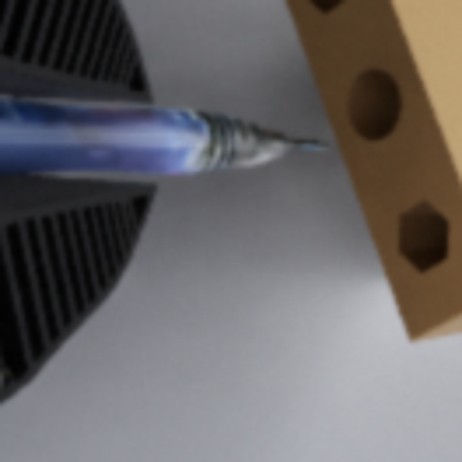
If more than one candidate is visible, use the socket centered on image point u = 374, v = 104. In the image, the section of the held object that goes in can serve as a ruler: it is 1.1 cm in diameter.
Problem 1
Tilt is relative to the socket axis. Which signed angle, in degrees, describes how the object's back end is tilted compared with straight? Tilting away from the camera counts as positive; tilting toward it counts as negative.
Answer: +7°

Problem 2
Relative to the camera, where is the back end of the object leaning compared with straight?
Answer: Away from the camera

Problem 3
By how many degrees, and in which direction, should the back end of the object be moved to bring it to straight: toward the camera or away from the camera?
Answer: 7°, toward the camera

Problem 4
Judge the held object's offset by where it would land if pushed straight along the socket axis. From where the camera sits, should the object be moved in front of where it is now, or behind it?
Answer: in front

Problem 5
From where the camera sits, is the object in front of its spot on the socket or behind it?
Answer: behind

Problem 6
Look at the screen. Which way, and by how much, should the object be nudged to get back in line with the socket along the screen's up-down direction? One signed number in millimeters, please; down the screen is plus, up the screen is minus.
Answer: -8 mm

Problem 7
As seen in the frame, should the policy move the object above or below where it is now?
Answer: Above

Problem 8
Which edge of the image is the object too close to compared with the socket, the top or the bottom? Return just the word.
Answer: bottom
